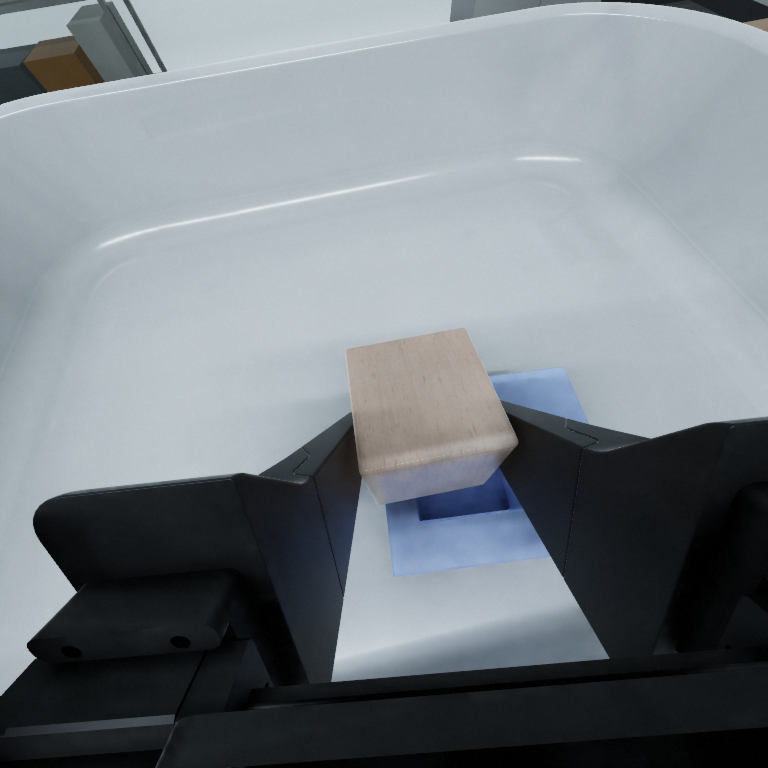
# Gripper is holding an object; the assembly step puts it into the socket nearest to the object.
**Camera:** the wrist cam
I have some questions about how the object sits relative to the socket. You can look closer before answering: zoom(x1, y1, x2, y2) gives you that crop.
zoom(270, 310, 630, 670)
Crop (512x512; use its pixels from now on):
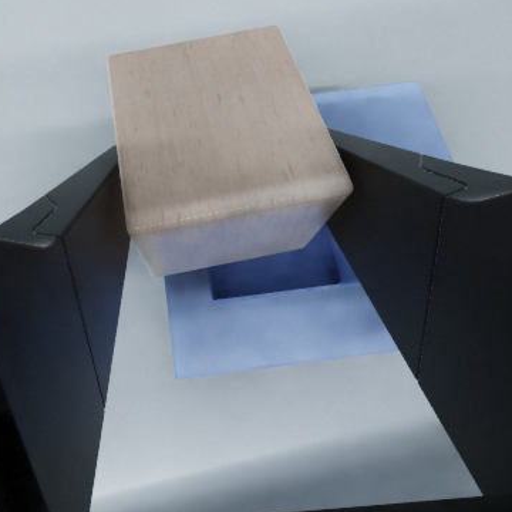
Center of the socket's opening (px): (273, 209)
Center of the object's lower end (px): (210, 188)
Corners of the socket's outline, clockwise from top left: (189, 147), (325, 129), (373, 283), (213, 304)
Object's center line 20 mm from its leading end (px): (211, 161)
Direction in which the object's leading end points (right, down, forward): [0.08, 0.55, 0.83]
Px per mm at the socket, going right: 3.0
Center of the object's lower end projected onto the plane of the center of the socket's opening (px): (208, 196)
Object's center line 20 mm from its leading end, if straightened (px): (214, 172)

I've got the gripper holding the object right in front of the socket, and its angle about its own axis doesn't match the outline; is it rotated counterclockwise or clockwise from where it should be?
It's rotated 3.6° counterclockwise from where it should be.

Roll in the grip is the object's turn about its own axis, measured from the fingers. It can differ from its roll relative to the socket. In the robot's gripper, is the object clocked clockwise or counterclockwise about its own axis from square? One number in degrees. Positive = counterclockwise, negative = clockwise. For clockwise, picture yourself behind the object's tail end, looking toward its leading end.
5.1

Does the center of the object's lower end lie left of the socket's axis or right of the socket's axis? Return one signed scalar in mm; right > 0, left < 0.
-21.7

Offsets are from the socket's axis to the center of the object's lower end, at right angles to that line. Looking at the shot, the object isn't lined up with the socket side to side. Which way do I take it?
Right

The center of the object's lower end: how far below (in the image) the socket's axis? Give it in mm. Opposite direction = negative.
-4.8

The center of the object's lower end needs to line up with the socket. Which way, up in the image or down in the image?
Down

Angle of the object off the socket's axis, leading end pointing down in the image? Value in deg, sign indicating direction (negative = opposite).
9.0
